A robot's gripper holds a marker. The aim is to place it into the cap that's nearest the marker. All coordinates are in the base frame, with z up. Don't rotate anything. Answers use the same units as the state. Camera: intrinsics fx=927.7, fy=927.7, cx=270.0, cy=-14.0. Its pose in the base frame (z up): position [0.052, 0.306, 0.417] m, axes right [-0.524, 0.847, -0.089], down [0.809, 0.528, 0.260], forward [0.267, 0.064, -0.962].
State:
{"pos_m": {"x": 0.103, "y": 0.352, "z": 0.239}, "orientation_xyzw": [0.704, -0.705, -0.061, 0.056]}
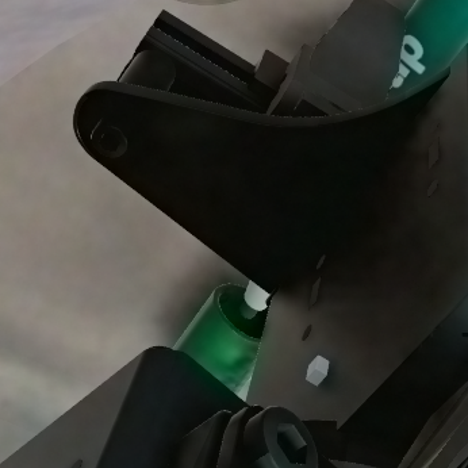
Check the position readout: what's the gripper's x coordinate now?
0.103 m
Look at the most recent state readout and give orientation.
[0.704, -0.705, -0.061, 0.056]
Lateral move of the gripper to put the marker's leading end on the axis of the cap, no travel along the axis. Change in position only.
{"x": 0.000, "y": 0.001, "z": -0.002}
